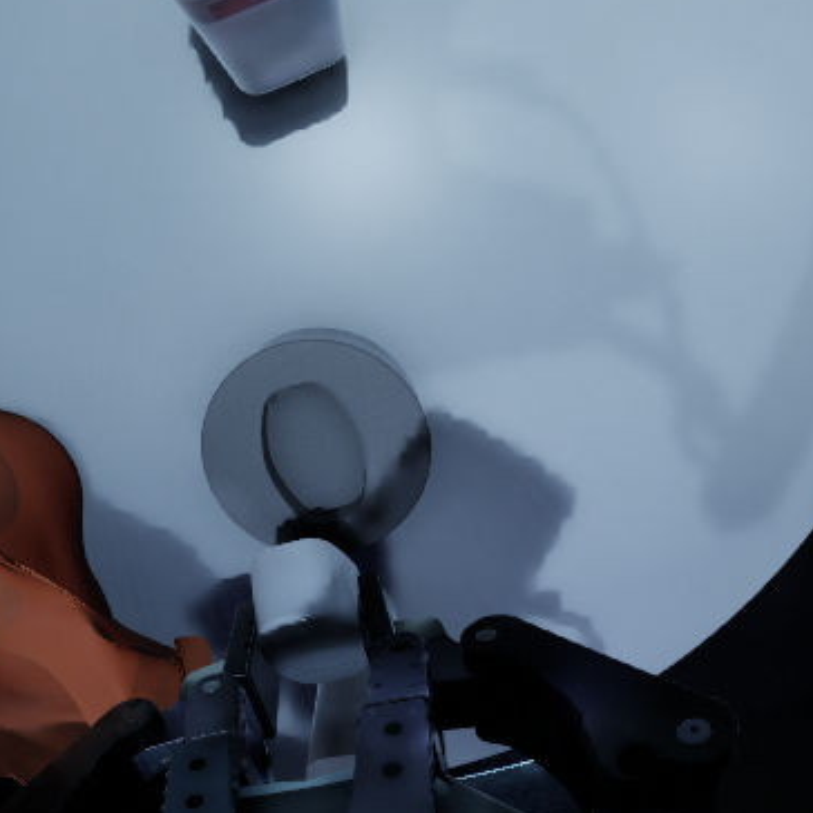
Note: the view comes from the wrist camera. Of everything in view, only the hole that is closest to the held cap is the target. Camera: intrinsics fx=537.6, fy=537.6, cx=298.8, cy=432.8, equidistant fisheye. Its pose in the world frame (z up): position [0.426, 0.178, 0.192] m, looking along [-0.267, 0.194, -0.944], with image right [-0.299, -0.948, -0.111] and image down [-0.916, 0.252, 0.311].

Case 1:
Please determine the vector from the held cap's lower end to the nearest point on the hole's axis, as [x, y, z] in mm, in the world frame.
[26.4, -6.9, 0.0]
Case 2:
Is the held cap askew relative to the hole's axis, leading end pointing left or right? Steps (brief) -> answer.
Leading end at (307, 585)
20 mm back along its center line: (317, 647)
If it were straight, that would be at (299, 628)
The difference has a component of 22.1 px right
At about 3.81 px/mm, that's 22.1 / 3.81 = 5.8 mm
Its rear end leans asin(5.8 / 20) = 17° that way, so its leading end points left
Answer: Left
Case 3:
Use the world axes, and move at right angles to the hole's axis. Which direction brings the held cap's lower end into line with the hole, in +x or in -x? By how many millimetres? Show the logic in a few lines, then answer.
Move right ≈ -5.9 mm, along [-0.45, -0.89, 0.00]
Move away from the camera ≈ -26.6 mm, along [-0.89, 0.45, 0.00]
x: -5.9 × -0.45 + -26.6 × -0.89 = 26.3 mm
Answer: +x, 26.3 mm
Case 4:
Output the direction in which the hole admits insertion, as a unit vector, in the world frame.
[0.00, 0.00, -1.00]
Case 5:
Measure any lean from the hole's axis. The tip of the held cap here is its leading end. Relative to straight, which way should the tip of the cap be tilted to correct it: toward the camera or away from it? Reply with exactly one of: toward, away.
away
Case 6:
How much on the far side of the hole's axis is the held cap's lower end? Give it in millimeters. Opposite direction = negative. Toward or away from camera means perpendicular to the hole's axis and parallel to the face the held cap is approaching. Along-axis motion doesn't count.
26.6
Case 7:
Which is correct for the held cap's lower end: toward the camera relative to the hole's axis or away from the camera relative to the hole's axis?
Away
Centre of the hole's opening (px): (313, 456)
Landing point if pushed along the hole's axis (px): (317, 530)
